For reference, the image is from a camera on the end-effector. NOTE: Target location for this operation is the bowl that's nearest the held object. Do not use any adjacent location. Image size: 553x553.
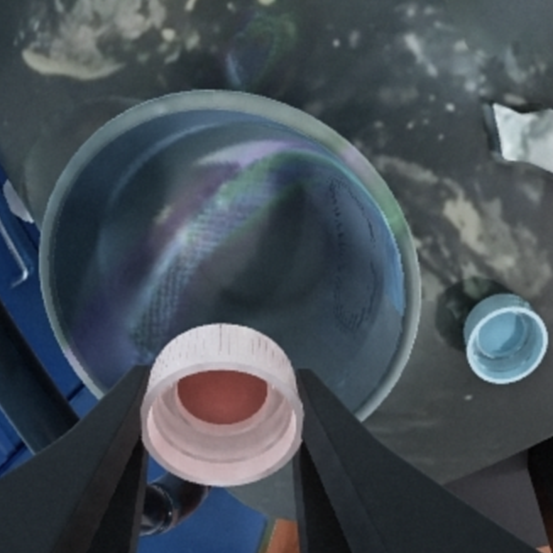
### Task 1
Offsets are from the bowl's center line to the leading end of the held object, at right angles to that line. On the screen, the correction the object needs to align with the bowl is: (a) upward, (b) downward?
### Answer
(a) upward
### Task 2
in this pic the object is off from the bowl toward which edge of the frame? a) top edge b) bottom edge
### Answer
b
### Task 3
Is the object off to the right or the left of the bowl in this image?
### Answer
The right
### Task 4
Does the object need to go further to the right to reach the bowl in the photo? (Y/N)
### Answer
N
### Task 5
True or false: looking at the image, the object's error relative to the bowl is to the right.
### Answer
True
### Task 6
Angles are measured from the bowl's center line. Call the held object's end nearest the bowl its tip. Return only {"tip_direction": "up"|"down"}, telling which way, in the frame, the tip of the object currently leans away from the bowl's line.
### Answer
{"tip_direction": "up"}
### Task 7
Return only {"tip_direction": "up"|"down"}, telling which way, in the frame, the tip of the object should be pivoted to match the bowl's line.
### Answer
{"tip_direction": "down"}
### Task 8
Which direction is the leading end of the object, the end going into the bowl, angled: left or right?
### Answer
left
